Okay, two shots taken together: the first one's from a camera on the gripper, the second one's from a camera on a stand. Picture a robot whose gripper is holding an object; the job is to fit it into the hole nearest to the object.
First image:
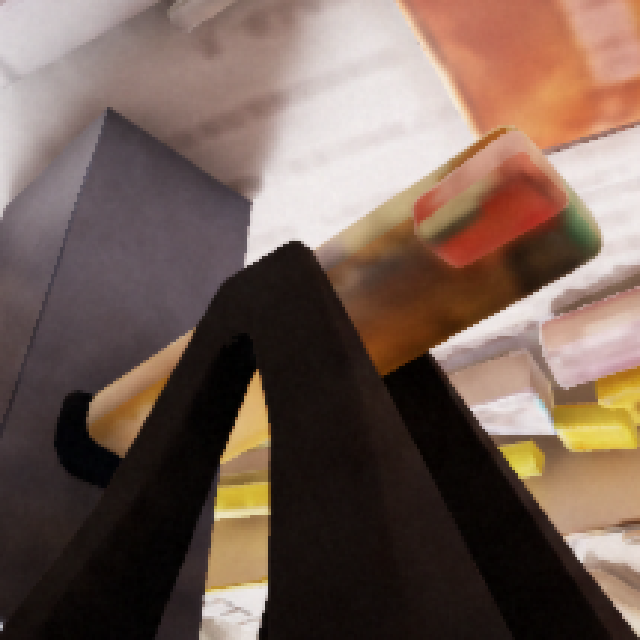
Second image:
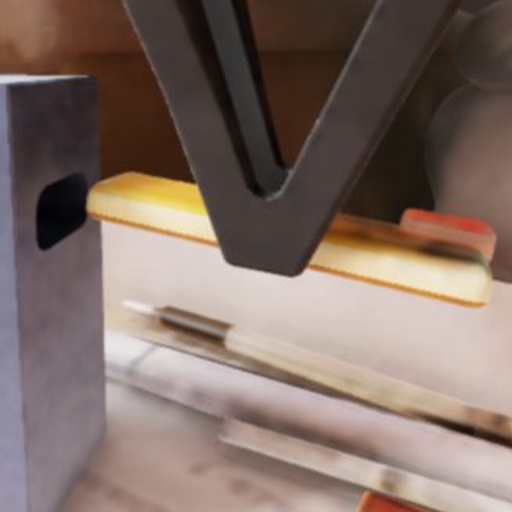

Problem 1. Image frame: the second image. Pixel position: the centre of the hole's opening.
(64, 208)

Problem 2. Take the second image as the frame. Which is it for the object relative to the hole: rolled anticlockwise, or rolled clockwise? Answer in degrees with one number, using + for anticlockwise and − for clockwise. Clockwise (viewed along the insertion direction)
-2

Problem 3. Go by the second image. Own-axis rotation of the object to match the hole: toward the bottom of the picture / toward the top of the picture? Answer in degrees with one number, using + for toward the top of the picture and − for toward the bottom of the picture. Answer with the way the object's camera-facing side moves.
-2

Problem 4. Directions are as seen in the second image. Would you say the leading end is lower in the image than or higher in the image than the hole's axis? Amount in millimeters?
Higher, 4 mm

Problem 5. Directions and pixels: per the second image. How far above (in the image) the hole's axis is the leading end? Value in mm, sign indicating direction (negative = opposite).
4

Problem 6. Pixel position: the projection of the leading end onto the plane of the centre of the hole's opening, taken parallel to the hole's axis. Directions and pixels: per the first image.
(101, 464)

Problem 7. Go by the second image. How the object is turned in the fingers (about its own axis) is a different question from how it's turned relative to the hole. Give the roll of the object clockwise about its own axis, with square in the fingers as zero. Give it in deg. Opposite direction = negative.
2

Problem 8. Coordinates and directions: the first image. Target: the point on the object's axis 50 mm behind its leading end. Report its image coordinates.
(381, 295)

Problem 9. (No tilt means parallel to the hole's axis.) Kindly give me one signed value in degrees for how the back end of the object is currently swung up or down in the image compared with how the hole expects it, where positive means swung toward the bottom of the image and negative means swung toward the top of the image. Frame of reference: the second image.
+7°

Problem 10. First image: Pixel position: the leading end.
(130, 448)

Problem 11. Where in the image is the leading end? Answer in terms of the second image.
(103, 192)

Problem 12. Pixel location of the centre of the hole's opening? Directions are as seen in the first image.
(122, 452)

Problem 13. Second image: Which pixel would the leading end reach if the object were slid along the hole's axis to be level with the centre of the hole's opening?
(70, 190)

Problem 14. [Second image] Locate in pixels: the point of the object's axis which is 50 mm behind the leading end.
(331, 239)

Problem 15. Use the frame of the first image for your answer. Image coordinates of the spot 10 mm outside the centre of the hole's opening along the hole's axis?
(158, 432)

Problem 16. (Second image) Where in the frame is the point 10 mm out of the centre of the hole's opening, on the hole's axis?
(105, 211)

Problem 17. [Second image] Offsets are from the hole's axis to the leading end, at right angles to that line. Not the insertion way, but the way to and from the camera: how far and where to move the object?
2 mm closer to the camera

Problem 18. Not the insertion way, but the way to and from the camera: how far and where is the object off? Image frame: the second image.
2 mm too far from the camera

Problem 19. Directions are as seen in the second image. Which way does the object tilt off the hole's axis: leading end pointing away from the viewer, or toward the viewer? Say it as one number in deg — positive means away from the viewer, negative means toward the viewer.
3

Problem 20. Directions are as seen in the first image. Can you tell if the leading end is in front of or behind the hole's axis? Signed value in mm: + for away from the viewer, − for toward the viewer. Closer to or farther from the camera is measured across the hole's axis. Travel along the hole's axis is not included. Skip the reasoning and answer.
-5
